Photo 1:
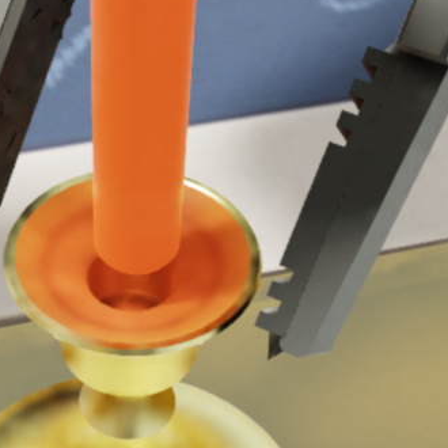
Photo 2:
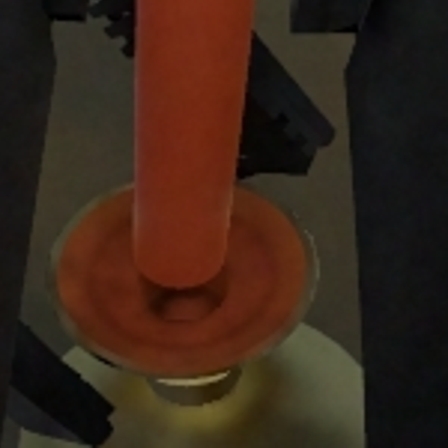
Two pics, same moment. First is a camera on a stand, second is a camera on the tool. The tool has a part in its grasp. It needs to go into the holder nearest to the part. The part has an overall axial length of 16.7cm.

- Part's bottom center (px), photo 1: [136, 244]
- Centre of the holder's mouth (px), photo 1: [132, 252]
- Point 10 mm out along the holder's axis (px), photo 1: [133, 198]
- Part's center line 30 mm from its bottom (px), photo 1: [141, 78]
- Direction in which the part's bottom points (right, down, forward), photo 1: [0.03, 0.59, 0.81]
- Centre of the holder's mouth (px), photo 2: [180, 265]
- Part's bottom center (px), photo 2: [179, 256]
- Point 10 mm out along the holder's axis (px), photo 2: [176, 224]
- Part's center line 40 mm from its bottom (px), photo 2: [192, 49]
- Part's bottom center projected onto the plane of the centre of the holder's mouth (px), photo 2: [179, 262]
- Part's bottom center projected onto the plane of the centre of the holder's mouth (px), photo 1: [136, 251]

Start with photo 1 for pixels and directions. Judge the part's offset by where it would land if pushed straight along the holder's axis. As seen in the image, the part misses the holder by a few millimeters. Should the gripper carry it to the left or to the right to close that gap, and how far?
To the left, 0.6 mm

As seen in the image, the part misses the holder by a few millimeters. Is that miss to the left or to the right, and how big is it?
To the right, 0.6 mm

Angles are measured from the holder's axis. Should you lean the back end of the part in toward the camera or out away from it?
away

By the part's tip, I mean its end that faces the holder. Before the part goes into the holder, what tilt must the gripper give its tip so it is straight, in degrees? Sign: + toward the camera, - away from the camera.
+5°

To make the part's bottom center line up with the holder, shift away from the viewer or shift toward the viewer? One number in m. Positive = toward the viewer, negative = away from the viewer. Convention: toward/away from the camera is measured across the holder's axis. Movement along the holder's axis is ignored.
0.0002
